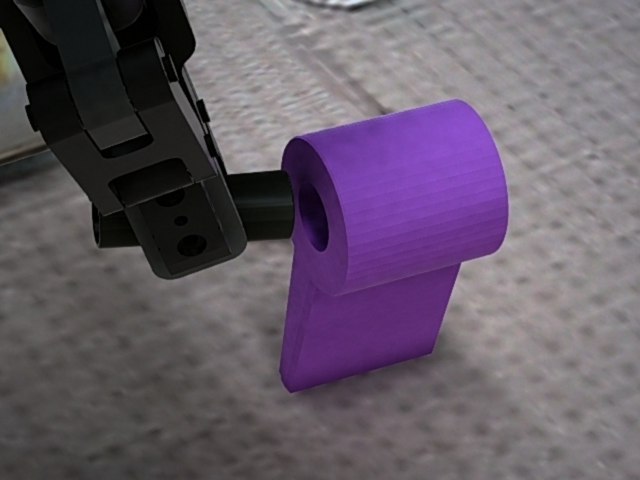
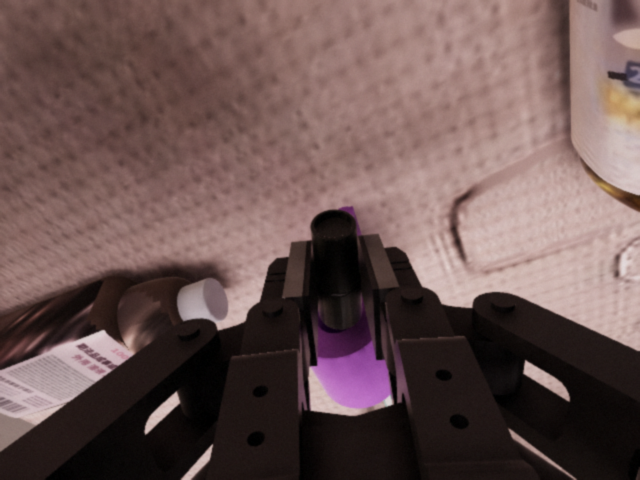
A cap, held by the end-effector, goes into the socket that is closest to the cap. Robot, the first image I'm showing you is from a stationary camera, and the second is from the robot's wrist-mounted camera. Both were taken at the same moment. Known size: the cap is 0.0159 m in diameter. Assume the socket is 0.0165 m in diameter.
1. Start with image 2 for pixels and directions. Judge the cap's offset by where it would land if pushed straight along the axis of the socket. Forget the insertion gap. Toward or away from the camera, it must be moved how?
Away from the camera

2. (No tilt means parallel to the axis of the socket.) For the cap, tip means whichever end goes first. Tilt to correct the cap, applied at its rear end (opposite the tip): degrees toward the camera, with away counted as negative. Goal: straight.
-4.9°

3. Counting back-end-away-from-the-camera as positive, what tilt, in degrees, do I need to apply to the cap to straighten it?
4.9 degrees
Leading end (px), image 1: (287, 204)
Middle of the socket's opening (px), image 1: (313, 216)
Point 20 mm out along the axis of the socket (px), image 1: (232, 237)
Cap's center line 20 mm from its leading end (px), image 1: (200, 211)
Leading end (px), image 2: (340, 311)
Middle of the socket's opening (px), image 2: (336, 314)
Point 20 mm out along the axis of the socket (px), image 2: (322, 281)
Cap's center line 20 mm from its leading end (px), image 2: (337, 276)
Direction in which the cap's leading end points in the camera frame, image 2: [0.08, 0.71, 0.70]
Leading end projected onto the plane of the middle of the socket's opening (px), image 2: (344, 319)
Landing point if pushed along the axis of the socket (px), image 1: (309, 198)
